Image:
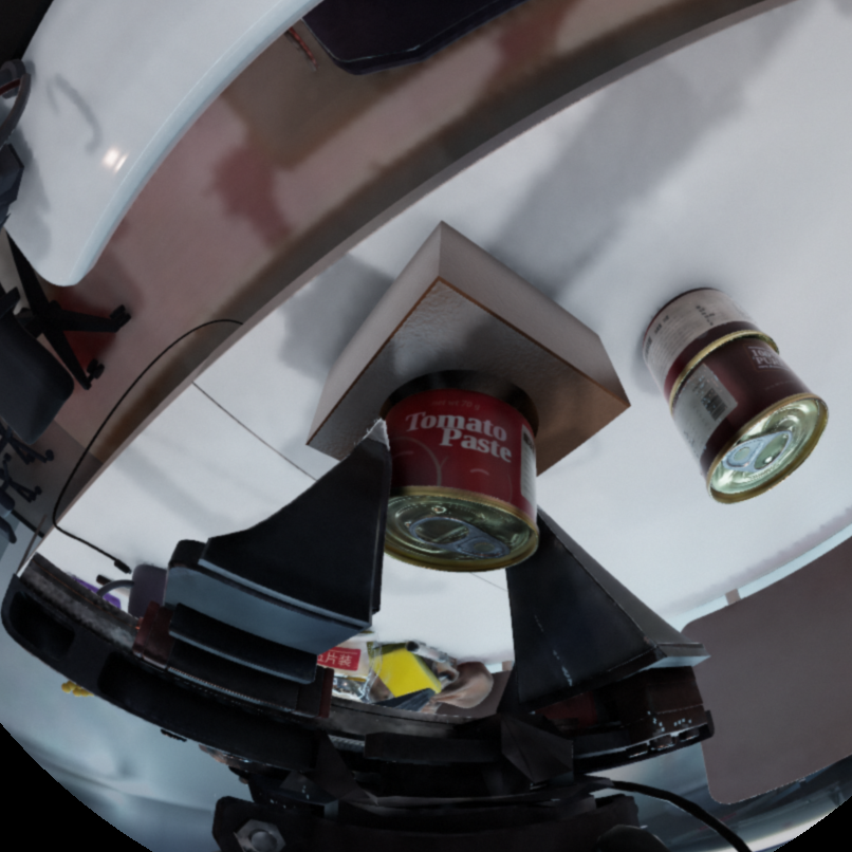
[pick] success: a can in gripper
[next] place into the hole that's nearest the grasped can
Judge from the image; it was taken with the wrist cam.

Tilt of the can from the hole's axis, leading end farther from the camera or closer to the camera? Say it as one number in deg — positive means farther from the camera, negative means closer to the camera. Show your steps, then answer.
If it were straight, the can would be seen about 49° from end-on
It's seen about 52° from end-on
Its back end leans 52 - 49 = 3° farther from the camera, so its leading end points closer to the camera
So: -3
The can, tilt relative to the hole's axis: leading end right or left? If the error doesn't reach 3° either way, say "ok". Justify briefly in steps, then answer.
Leading end at (458, 439)
30 mm back along its center line: (448, 516)
If it were straight, that would be at (460, 514)
The difference has a component of 12.2 px left
At about 3.37 px/mm, that's 12.2 / 3.37 = 3.6 mm
Its back end leans asin(3.6 / 30) = 7° that way, so its leading end points right
So: right
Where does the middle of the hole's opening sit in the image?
(458, 431)
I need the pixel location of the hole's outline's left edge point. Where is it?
(378, 431)
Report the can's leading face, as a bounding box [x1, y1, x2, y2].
[384, 386, 534, 480]
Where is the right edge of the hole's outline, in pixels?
(538, 428)
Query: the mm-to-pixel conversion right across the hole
2.9
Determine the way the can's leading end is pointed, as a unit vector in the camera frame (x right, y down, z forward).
[0.09, -0.60, 0.79]
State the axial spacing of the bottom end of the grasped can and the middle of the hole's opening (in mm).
4.0
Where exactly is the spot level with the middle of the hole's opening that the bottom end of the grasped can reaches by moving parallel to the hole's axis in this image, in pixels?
(458, 430)
